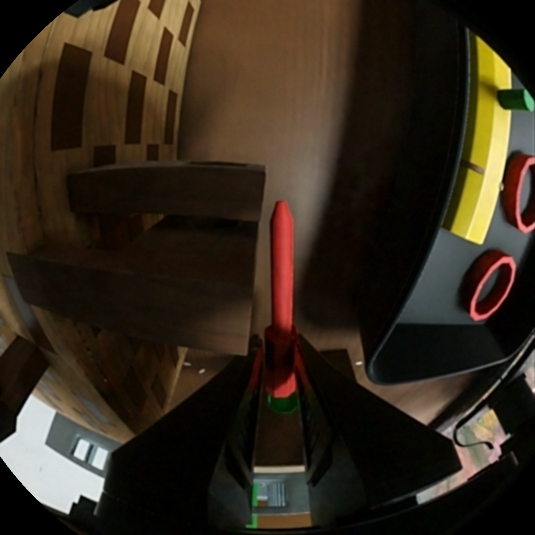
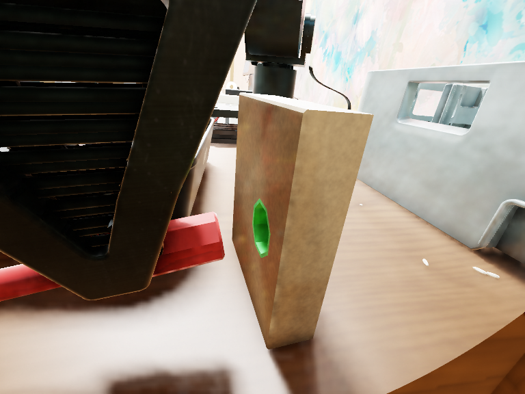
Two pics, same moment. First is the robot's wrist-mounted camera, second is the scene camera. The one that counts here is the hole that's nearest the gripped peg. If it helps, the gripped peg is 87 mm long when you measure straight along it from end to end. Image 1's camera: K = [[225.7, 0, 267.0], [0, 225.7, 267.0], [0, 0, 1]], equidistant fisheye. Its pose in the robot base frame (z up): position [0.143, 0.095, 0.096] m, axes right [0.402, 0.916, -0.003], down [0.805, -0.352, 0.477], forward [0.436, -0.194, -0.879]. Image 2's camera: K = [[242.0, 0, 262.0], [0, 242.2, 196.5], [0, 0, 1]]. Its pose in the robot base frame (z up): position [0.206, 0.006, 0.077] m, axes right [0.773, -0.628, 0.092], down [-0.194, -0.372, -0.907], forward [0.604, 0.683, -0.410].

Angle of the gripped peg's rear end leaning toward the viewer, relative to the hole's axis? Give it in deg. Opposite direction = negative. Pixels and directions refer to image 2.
-5.7
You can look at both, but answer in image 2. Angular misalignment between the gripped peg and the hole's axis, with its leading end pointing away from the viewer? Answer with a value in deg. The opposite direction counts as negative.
-5.7
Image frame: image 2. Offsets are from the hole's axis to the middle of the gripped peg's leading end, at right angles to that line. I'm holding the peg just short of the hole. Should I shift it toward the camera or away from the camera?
I should shift it away from the camera.
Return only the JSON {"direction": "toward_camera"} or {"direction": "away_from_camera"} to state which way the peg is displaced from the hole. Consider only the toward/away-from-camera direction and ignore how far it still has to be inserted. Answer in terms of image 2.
{"direction": "toward_camera"}
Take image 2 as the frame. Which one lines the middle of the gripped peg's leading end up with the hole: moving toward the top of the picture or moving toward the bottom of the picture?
Up
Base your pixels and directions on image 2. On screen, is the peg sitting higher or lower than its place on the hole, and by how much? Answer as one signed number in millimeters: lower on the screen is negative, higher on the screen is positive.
-1.1 mm
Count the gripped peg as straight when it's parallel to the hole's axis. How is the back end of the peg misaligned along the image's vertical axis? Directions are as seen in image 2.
Tilted down
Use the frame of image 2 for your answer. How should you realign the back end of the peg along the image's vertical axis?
Tilt it up
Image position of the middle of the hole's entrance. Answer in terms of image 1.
(283, 399)
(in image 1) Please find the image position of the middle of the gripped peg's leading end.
(280, 387)
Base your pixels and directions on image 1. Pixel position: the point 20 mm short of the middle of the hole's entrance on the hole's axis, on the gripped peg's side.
(284, 380)
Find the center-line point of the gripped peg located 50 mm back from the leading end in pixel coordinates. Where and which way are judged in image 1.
(281, 300)
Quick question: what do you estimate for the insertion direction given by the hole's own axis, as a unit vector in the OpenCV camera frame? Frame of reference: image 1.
[0.03, 0.88, 0.48]
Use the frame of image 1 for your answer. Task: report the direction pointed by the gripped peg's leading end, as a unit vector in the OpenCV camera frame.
[0.02, 0.95, 0.32]
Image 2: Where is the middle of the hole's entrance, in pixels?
(260, 228)
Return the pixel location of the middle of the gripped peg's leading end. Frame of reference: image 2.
(220, 235)
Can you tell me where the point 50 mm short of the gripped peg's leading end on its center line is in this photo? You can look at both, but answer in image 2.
(28, 278)
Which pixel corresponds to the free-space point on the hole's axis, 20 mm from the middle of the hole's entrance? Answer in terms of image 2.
(197, 233)
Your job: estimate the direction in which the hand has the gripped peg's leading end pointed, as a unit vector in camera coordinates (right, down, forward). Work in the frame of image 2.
[0.96, -0.19, 0.23]
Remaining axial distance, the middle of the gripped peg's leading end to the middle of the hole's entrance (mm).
13.3 mm
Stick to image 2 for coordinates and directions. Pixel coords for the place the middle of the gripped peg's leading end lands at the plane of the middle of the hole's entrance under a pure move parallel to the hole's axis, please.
(262, 231)
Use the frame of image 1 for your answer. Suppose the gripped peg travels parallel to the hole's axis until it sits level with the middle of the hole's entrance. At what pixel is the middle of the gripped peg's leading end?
(280, 399)
